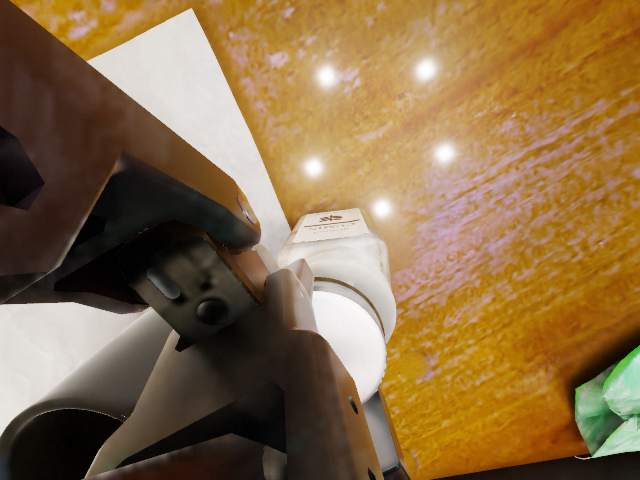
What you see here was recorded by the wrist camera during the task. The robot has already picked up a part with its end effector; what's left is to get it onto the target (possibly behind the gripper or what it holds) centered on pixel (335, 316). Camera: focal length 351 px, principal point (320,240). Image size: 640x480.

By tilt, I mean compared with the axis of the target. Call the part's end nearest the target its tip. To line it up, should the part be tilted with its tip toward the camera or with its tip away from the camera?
Tilt it 5° with its tip toward the camera.
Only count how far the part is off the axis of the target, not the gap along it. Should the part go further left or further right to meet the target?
right
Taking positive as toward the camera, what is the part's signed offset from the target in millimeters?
-7.9 mm
